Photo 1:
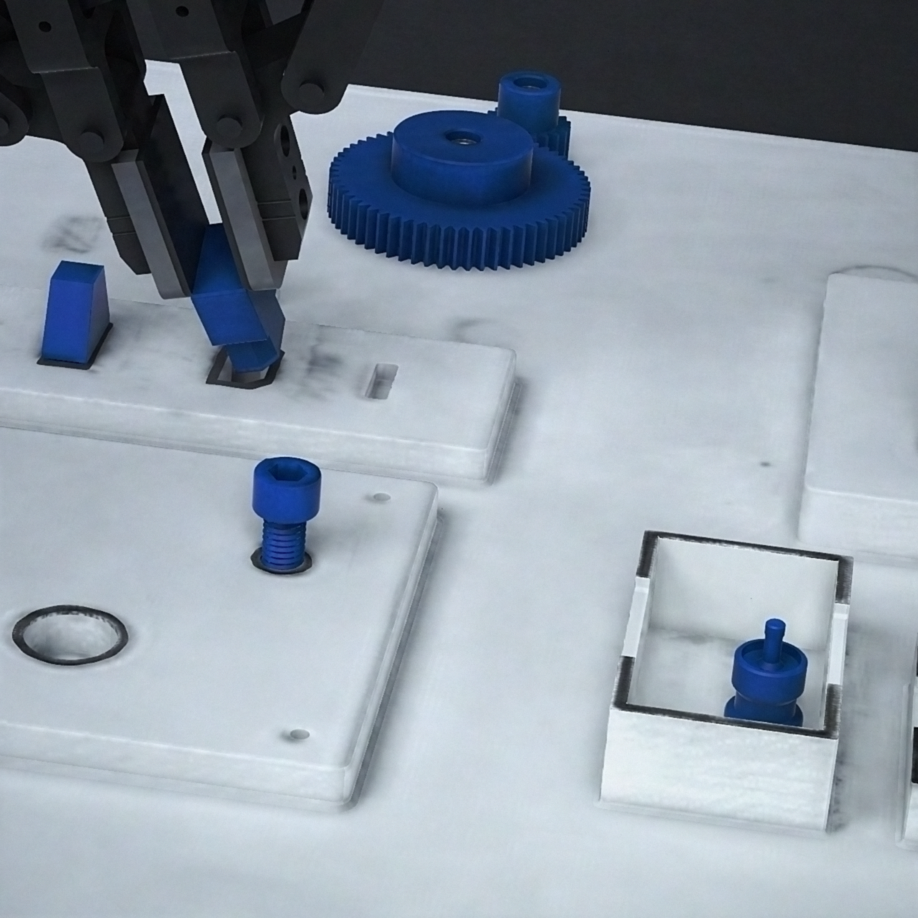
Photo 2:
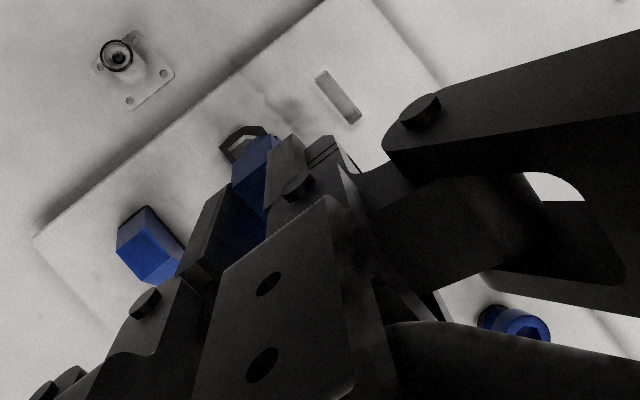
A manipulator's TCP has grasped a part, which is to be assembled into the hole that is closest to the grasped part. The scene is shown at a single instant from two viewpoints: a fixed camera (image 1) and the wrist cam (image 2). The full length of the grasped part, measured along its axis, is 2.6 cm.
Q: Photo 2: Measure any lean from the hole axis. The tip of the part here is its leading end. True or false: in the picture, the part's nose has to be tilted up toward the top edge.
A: False
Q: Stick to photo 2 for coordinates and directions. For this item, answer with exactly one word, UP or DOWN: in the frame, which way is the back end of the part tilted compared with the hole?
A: DOWN
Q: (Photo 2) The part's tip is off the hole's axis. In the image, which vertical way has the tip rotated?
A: Up
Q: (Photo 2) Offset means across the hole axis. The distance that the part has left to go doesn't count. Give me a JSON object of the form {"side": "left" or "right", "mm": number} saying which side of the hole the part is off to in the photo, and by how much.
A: {"side": "right", "mm": 4.5}
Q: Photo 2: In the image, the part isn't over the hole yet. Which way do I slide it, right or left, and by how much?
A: Left, 4.5 mm
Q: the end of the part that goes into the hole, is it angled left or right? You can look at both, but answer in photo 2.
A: left
